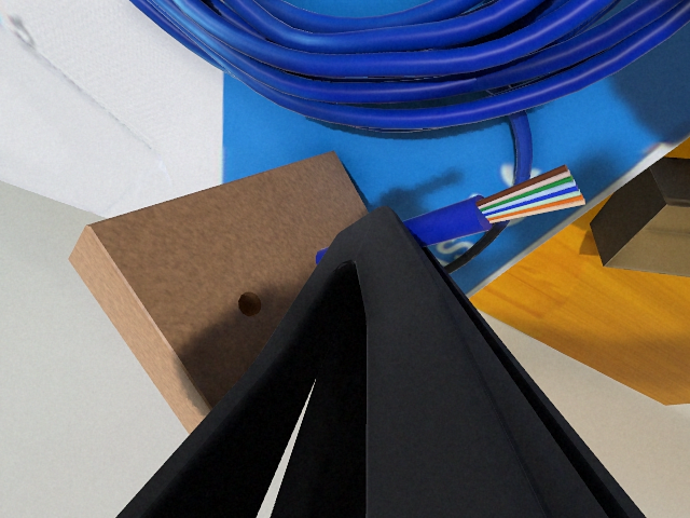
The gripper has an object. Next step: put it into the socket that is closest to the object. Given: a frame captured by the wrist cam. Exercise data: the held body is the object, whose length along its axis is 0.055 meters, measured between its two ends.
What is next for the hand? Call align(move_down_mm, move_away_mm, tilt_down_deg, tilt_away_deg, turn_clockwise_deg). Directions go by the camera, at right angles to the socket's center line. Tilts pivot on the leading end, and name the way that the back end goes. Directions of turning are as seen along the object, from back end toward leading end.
align(2.7, -3.1, -5, 6, 0)
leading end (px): x=324, y=260
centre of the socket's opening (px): x=250, y=304
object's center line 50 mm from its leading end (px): x=536, y=196
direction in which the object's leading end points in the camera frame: [-0.66, 0.19, 0.72]
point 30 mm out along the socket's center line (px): x=309, y=278
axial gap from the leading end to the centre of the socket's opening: 3.45 cm
